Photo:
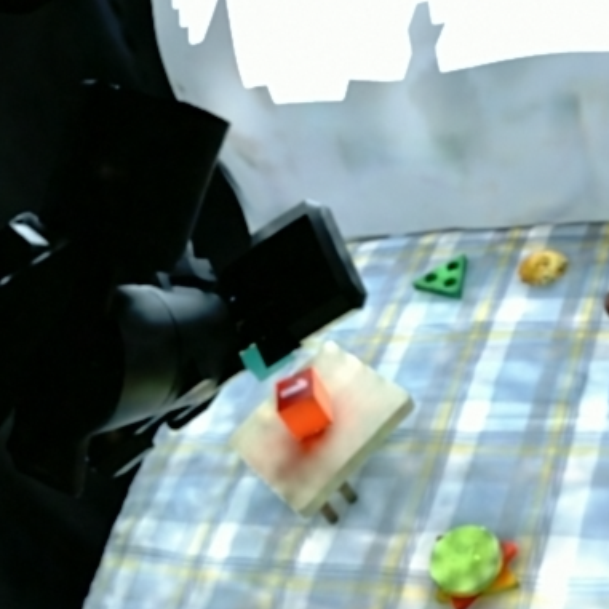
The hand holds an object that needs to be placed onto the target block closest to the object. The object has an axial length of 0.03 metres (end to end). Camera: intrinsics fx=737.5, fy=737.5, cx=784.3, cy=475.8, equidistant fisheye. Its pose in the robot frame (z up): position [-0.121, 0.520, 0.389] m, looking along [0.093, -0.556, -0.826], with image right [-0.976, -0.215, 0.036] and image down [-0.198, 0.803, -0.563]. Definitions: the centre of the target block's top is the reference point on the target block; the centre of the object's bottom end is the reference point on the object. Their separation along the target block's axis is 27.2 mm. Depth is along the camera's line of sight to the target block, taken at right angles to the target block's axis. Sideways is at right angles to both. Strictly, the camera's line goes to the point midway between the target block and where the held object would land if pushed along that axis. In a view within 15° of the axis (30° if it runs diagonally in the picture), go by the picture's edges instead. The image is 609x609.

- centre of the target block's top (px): (294, 388)
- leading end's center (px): (277, 356)
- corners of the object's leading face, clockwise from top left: (258, 354), (292, 330), (296, 359), (261, 383)
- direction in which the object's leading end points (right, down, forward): [0.09, 0.48, 0.87]
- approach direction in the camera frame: [-0.04, 0.56, 0.83]
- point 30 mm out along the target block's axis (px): (274, 357)
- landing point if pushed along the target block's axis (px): (294, 384)

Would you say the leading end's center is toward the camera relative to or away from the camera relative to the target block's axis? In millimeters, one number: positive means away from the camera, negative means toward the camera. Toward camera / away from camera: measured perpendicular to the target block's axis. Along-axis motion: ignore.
3.0

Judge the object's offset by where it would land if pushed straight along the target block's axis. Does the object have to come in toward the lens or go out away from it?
in

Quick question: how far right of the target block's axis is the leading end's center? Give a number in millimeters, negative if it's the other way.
1.9

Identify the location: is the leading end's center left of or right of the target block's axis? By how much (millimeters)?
right, 1.9 mm

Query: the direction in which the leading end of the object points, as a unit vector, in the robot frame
[-0.10, -0.12, -0.99]

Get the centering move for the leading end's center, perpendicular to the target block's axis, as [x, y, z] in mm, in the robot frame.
[-1.6, 3.1, 0.0]

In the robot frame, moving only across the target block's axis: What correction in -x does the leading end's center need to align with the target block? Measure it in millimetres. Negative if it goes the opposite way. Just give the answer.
1.6

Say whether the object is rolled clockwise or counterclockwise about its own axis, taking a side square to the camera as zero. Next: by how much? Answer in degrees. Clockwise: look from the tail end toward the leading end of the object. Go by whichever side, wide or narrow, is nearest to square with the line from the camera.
clockwise, 22.5 deg

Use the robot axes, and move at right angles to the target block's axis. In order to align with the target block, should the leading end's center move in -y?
no
